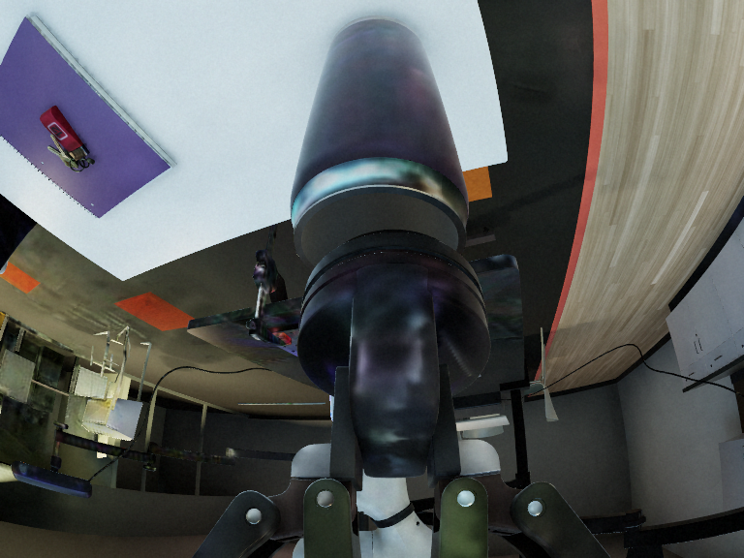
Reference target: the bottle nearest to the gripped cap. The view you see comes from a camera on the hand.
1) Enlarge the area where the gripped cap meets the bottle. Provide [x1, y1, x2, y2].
[160, 120, 590, 550]
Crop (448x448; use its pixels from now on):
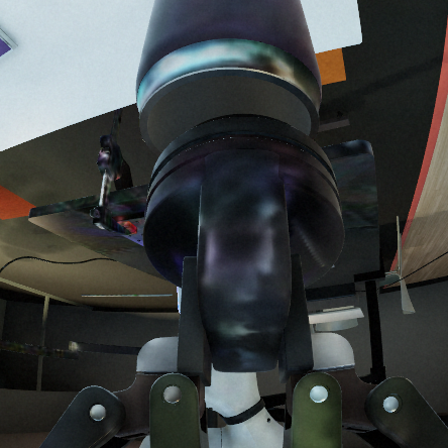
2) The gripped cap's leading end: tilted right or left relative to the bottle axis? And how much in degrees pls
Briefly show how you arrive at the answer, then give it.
Leading end at (242, 182)
50 mm back along its center line: (244, 281)
If it were straight, that would be at (245, 299)
The difference has a component of 2.0 px left
At about 2.79 px/mm, that's 2.0 / 2.79 = 0.7 mm
Its rear end leans asin(0.7 / 50) = 1° that way, so its leading end points right
Final answer: right, 1°
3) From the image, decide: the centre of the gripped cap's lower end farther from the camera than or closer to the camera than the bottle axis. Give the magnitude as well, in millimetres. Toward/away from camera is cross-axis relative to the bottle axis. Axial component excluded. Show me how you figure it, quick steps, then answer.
Leading end at (242, 182), bottle at (229, 133)
Gap along the axis ≈ 17.3 mm
Pushed straight in, it lands at (241, 149)
Its miss has a component of 16.3 px farther from the camera
Scale that way ≈ 1.26 px/mm
Offset = 16.3 / 1.26 = 12.9 mm
Final answer: farther, 12.9 mm
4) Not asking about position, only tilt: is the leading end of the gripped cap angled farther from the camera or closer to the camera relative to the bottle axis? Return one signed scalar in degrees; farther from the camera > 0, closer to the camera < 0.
21
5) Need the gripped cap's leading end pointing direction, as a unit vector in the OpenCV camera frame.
[0.03, -0.63, 0.78]
